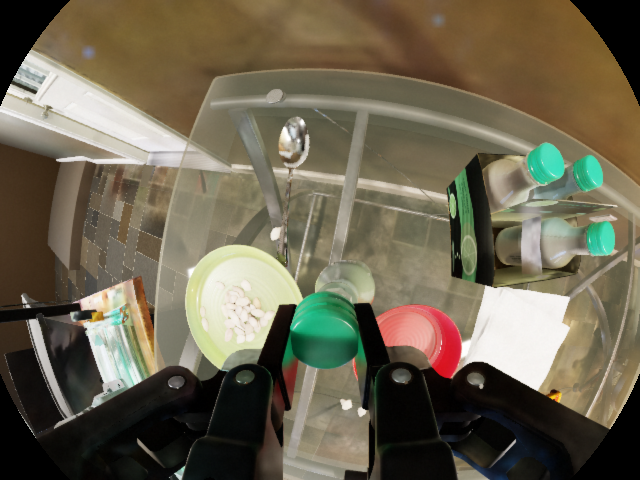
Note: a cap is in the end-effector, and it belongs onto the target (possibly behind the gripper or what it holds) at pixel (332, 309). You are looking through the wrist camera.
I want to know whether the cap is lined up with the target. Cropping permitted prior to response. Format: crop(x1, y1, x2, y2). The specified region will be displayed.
crop(250, 230, 390, 370)
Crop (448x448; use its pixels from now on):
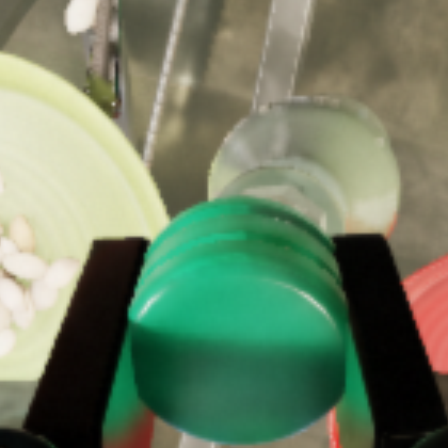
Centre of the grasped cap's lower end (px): (242, 288)
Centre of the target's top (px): (264, 253)
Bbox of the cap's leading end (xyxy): [139, 194, 345, 370]
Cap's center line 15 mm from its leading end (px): (239, 356)
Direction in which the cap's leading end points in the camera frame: [0.04, -0.18, 0.98]
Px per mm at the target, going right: 6.0
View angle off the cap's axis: 30 deg
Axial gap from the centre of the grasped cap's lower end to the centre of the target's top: 32.7 mm
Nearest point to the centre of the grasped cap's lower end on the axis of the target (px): (225, 310)
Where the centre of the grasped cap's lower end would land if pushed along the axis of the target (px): (277, 235)
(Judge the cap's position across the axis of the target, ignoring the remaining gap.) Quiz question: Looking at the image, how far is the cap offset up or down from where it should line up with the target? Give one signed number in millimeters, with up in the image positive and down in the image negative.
+3.1 mm
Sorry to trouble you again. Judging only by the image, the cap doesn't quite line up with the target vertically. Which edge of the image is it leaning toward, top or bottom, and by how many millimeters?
Top, 3.1 mm
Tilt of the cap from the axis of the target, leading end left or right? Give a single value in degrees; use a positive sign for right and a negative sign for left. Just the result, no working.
-9
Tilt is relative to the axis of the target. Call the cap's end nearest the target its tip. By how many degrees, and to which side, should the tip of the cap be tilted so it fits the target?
9° to the right
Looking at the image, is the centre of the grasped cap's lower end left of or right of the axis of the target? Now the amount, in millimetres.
Right, 2.2 mm
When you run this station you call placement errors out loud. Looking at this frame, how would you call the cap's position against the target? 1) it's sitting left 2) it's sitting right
2
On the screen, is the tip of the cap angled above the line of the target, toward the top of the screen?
Yes
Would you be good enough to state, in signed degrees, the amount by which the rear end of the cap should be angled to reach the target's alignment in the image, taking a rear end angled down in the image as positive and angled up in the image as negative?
-14°
